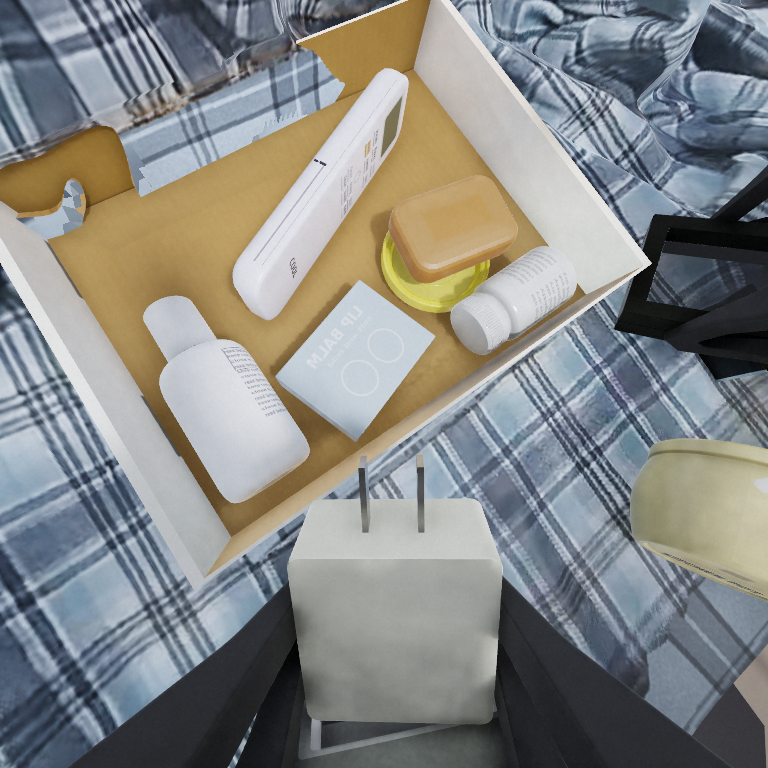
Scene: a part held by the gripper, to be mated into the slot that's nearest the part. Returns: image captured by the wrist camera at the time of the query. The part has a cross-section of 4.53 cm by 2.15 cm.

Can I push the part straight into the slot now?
Not yet. Tilt the part's tail end 8° away from the camera, pivoting on its leading end. Turn it 11° counterclockwise, as seen from its tail end. Then push it straight in.
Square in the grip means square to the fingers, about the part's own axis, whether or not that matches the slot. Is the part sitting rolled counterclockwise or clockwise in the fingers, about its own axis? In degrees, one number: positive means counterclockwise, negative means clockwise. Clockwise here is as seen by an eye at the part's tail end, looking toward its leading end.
-1
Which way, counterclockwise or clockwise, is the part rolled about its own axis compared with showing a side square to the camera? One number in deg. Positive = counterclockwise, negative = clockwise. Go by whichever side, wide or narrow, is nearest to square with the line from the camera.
-2
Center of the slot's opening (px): (400, 683)
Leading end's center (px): (399, 677)
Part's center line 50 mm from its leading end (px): (393, 521)
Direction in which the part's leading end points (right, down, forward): [0.04, 0.96, 0.28]
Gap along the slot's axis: 2.2 mm
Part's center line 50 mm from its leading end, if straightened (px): (388, 505)
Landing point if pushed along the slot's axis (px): (399, 684)
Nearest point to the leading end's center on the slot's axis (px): (399, 676)
